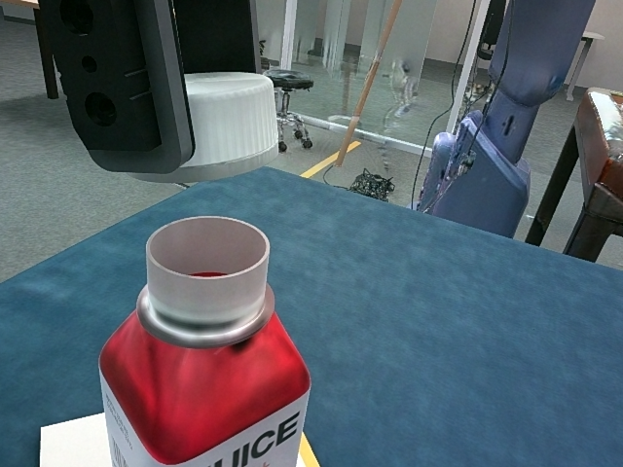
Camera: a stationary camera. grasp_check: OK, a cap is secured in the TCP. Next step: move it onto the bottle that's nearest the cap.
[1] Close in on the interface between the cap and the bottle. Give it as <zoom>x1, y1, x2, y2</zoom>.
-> <zoom>90, 80, 420, 410</zoom>
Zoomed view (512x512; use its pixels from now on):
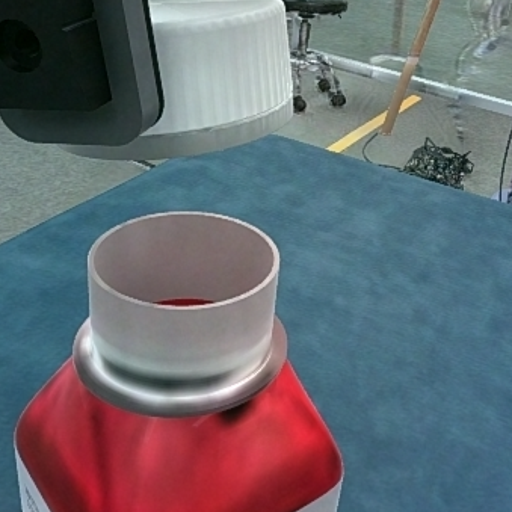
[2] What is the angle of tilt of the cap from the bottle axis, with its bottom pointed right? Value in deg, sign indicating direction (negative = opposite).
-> 9
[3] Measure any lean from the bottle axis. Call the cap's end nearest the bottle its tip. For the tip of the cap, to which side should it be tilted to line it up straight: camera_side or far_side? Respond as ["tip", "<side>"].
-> ["tip", "far_side"]
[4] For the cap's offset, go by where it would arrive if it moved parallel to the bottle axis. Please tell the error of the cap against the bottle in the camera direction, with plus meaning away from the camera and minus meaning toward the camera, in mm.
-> +6.2 mm
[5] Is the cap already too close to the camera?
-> No
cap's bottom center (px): (176, 120)
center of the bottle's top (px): (186, 254)
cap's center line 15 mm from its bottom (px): (162, 33)
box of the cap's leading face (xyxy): [53, 90, 293, 161]
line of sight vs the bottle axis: 58°
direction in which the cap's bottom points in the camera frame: [0.05, 0.89, 0.45]
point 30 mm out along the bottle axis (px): (188, 99)
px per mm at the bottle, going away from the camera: 2.9
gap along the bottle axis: 23.7 mm
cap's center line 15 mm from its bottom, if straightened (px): (176, 35)
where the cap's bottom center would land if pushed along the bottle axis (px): (176, 237)
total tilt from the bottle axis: 10°
